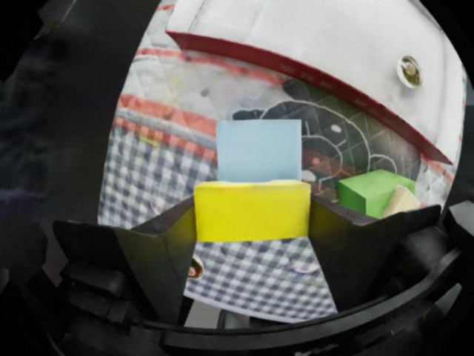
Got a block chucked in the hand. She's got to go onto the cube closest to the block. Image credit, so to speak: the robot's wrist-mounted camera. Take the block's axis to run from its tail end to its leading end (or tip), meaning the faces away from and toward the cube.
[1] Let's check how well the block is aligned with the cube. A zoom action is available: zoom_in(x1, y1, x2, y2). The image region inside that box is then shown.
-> zoom_in(110, 80, 340, 310)
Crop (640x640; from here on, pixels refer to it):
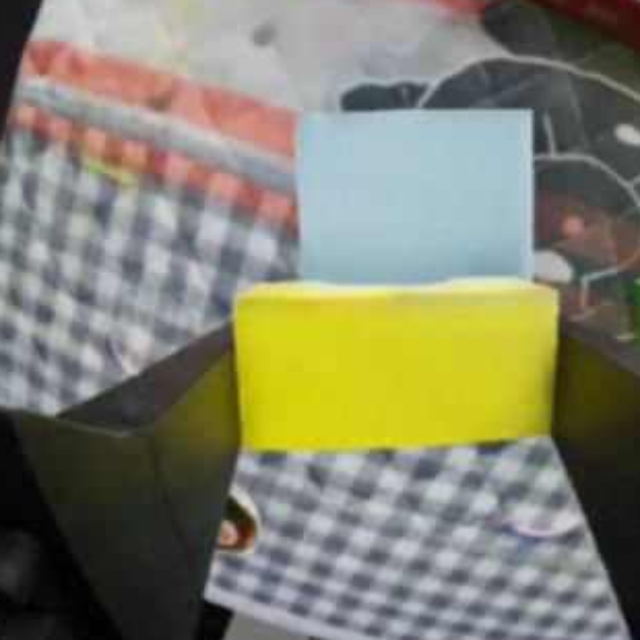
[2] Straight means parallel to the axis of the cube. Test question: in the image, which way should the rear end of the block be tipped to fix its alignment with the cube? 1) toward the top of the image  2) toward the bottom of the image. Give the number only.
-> 2
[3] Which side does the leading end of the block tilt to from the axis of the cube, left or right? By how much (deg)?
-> 7° left
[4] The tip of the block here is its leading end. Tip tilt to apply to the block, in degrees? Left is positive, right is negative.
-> -7°
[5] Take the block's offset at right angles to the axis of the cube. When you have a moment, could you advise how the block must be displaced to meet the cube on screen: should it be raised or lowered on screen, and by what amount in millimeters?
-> Raised, 23.1 mm
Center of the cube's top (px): [416, 233]
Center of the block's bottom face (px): [388, 342]
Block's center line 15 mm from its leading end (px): [395, 358]
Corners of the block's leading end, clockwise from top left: [256, 282], [513, 276], [510, 395], [263, 405]
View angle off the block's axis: 13°
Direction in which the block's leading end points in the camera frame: [-0.02, -0.08, 1.00]
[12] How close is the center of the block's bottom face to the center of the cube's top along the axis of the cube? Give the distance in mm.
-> Can't tell exactly when looking along the axis: about 6 to 19 mm. A look from the side would settle it.
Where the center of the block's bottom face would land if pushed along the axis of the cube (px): [391, 322]
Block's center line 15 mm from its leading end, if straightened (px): [385, 368]
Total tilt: 11°
